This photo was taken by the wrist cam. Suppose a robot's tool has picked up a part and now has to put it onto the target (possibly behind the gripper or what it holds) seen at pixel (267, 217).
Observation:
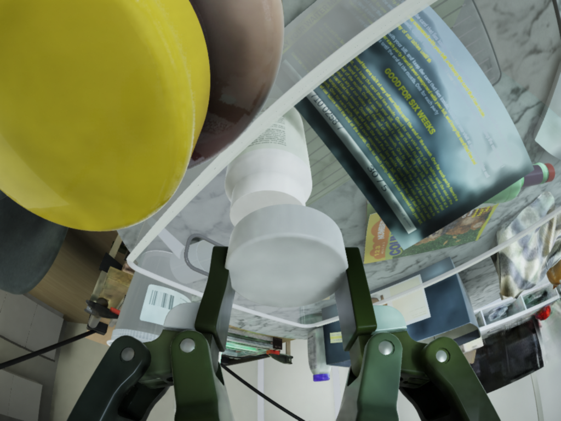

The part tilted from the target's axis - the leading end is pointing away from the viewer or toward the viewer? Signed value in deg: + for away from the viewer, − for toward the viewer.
+9.0

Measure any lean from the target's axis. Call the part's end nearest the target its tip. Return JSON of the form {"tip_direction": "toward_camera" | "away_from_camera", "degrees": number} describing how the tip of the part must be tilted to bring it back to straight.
{"tip_direction": "toward_camera", "degrees": 9.0}

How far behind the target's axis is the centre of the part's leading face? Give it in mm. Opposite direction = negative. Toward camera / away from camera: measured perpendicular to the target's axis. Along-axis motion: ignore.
-16.7

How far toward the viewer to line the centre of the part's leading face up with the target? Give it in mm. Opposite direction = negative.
-16.7
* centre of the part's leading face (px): (286, 247)
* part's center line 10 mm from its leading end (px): (286, 266)
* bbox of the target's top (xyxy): [229, 190, 306, 239]
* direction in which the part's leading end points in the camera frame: [0.01, -0.64, 0.77]
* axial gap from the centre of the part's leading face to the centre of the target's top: 30.0 mm
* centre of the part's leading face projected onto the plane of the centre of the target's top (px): (284, 195)
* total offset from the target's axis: 18.7 mm
